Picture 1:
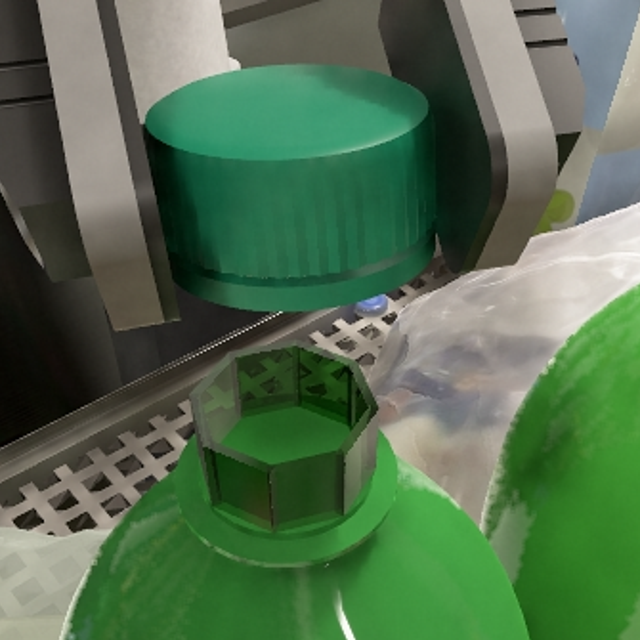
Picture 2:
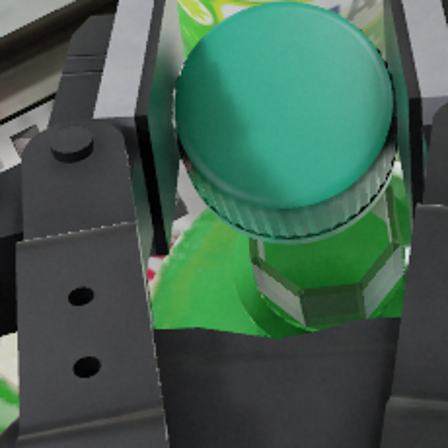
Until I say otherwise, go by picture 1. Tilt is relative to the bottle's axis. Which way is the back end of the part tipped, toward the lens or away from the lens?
Away from the lens
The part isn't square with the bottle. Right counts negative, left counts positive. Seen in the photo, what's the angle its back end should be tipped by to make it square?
-3°
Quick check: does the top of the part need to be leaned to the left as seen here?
No.
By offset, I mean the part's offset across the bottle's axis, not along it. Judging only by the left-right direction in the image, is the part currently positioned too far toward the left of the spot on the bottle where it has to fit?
No
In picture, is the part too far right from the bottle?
Yes
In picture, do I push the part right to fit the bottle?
No
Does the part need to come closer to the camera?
No.
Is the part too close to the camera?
Yes.
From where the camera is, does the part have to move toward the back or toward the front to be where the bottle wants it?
back
